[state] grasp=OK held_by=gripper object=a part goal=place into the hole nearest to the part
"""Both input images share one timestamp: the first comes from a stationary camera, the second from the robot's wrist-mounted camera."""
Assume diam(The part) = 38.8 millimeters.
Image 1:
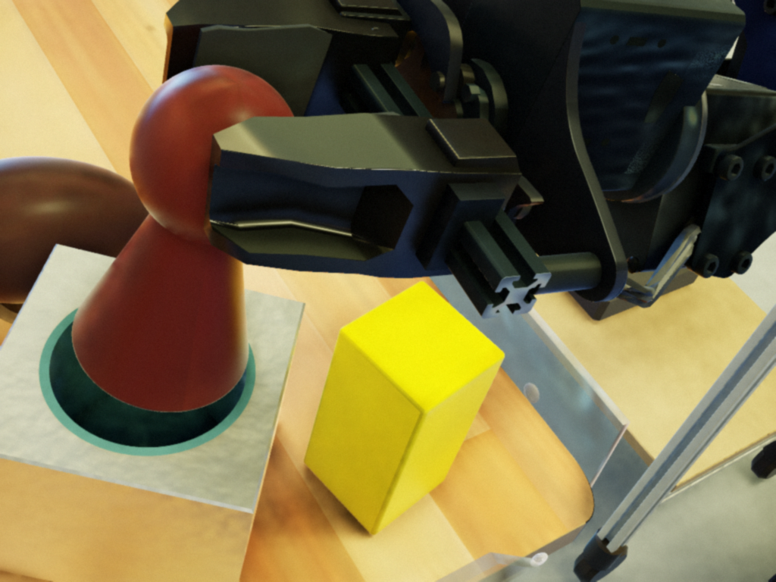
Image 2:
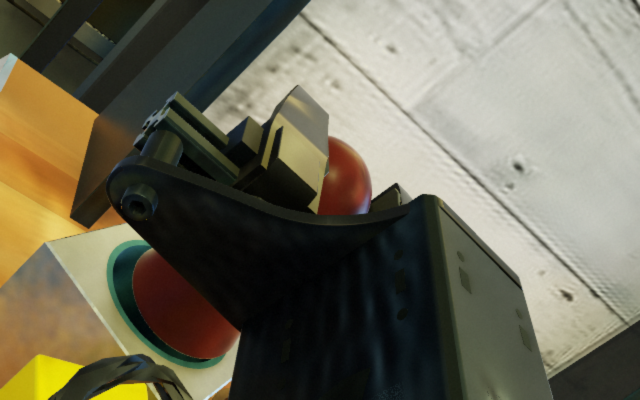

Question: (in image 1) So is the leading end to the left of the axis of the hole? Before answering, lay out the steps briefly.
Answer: Leading end at [162, 341], hole at [150, 366]
Gap along the axis ≈ 5.2 mm
Pushed straight in, it lands at [161, 356]
Its miss has a component of 10.0 px to the right
Scale that way ≈ 4.55 px/mm
Offset = 10.0 / 4.55 = 2.2 mm
Answer: No
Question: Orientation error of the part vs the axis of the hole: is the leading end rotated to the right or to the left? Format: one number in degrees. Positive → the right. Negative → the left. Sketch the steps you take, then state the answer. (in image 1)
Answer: Leading end at [162, 341]
50 mm back along its center line: [210, 178]
If it were straight, that would be at [174, 172]
The difference has a component of 36.6 px to the right
At about 5.48 px/mm, that's 36.6 / 5.48 = 6.7 mm
Its tail end leans asin(6.7 / 50) = 8° that way, so its leading end points to the left
Answer: -8
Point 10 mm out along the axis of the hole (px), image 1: [152, 338]
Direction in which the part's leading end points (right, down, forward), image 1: [-0.34, 0.65, 0.68]
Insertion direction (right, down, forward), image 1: [-0.22, 0.67, 0.71]
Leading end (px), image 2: [187, 301]
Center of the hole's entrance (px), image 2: [171, 301]
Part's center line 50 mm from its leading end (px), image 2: [297, 206]
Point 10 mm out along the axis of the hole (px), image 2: [193, 282]
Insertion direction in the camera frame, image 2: [-0.71, 0.62, 0.33]
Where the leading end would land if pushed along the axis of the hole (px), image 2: [175, 311]
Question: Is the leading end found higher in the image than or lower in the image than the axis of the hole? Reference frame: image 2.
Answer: Lower
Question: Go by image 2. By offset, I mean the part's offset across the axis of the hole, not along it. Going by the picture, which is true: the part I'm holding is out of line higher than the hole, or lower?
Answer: lower
